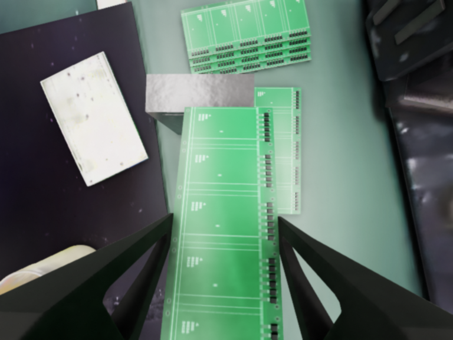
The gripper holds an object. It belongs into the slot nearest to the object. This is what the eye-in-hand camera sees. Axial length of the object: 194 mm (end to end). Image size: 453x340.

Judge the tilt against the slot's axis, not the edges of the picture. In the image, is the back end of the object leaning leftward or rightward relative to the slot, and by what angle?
Leftward, 2°
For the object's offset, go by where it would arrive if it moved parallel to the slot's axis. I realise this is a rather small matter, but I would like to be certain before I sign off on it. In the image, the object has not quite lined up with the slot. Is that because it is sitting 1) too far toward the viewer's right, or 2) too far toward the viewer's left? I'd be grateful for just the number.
1
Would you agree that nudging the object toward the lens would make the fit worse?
Yes
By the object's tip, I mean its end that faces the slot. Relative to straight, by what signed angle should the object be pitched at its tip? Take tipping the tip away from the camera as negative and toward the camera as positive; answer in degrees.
+11°
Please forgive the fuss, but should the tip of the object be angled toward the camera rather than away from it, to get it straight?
Yes
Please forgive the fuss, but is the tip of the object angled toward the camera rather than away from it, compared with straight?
No
